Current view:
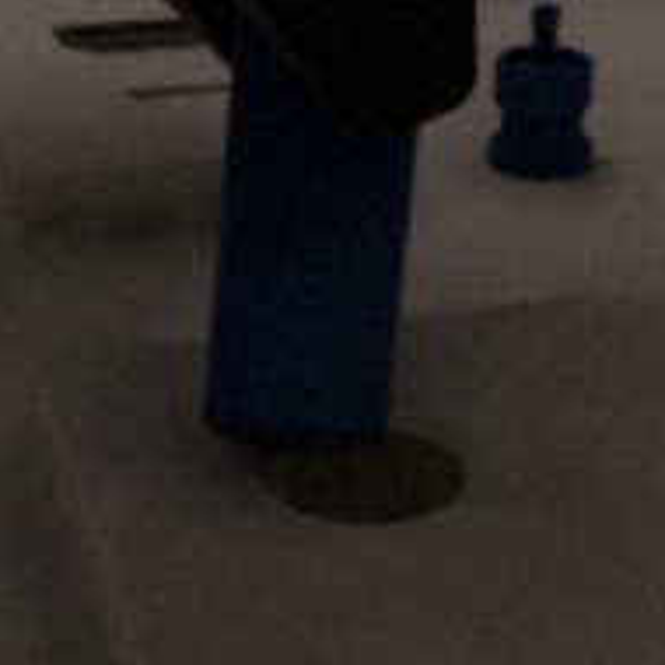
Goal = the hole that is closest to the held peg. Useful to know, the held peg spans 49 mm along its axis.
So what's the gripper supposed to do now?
Swing the held peg's top 6.1 degrees left and 15.2 degrees closer to the camera, pivoting on its leading end. Move the held peg 6.3 mm right and 3.0 mm closer to the camera. Then slide it straight in.
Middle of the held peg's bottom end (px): x=294, y=434
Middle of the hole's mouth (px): x=367, y=474
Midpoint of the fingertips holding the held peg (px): x=356, y=114
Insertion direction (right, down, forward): [-0.03, 0.89, 0.46]
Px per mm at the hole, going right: 11.7
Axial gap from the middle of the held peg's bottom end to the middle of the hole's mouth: 2.4 mm
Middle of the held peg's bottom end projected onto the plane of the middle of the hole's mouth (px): x=294, y=458
